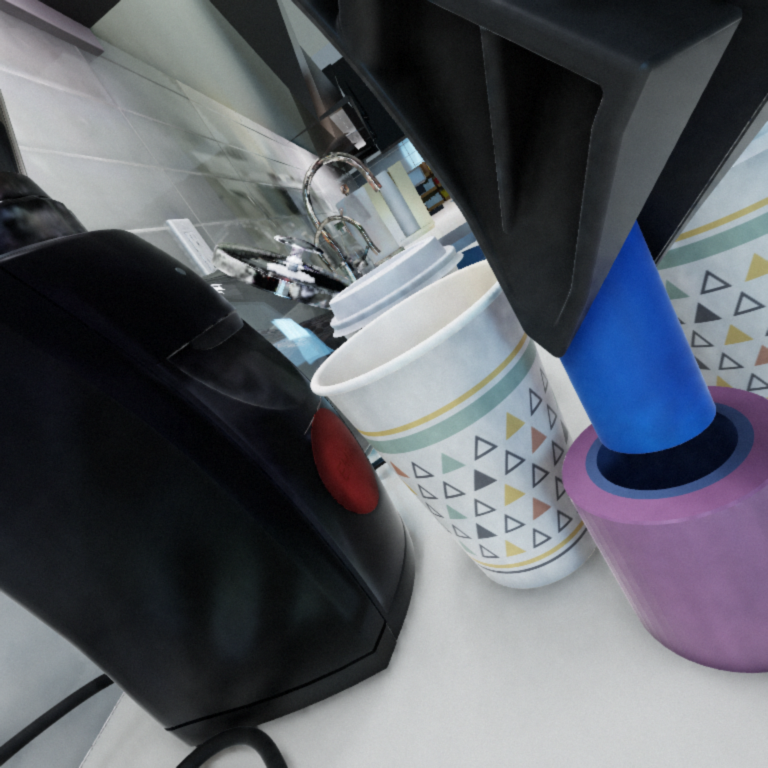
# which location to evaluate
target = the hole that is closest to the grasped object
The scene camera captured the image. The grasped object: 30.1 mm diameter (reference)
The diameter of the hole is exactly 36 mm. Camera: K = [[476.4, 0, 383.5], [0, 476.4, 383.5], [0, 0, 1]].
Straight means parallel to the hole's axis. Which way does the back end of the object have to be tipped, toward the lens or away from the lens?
Toward the lens

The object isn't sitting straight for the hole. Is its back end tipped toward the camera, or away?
Away

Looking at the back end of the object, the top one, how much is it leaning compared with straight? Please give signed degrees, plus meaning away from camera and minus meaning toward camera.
+4°

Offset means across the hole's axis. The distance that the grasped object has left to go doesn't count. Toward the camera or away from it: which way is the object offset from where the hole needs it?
Away

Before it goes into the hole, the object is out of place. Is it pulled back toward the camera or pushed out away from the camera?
Pushed out

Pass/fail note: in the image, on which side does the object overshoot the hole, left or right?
Right
